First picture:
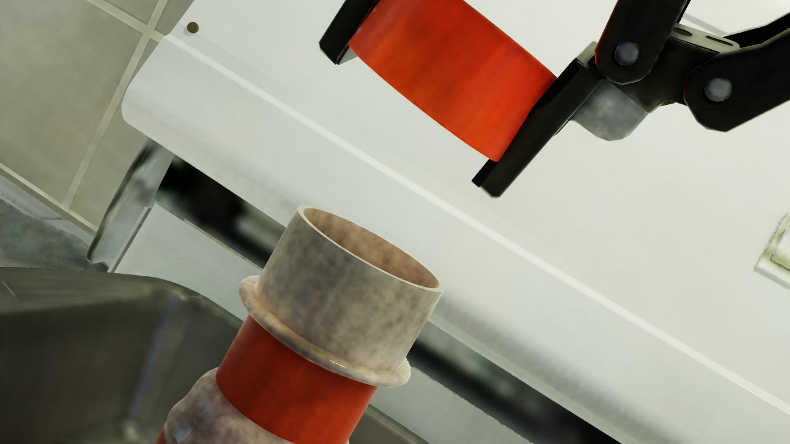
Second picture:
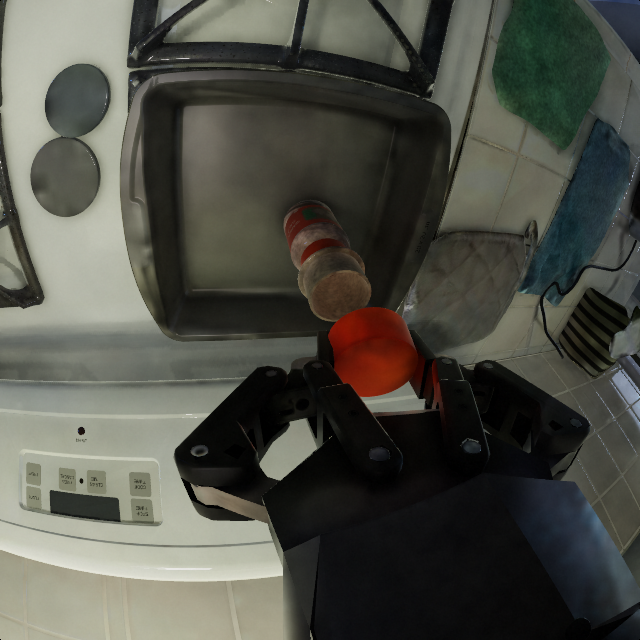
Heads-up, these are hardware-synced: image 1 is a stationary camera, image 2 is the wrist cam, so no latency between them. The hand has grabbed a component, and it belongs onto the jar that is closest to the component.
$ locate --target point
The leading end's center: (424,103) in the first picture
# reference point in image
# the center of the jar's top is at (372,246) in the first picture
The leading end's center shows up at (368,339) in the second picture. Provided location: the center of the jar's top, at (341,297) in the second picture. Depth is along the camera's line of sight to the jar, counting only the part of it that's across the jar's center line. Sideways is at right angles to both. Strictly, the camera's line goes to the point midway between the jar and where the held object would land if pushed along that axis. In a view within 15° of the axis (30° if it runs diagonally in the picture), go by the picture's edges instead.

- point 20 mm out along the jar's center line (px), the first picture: (414,169)
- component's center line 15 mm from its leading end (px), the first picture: (465,50)
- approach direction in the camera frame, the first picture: [-0.48, 0.86, 0.16]
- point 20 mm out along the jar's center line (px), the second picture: (350,319)
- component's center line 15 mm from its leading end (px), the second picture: (372,360)
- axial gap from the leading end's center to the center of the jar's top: 33.9 mm
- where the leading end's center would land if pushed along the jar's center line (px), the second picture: (349,300)
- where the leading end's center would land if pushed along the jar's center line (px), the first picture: (353,232)
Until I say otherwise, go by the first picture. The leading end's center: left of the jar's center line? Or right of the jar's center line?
left
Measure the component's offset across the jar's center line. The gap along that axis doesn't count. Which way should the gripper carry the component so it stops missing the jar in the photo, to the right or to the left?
It should carry it to the right.
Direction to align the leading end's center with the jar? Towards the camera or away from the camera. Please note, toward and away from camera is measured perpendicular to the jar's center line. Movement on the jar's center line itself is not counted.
towards
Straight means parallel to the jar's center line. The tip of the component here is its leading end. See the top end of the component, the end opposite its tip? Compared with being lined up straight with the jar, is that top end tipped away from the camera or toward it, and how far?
Toward the camera, 2 degrees.
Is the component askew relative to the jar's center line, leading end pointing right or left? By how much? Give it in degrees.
9° left
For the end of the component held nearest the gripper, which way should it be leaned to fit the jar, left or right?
left
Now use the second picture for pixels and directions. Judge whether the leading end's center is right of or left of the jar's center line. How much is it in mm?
4.2 mm right
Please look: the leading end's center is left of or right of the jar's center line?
right
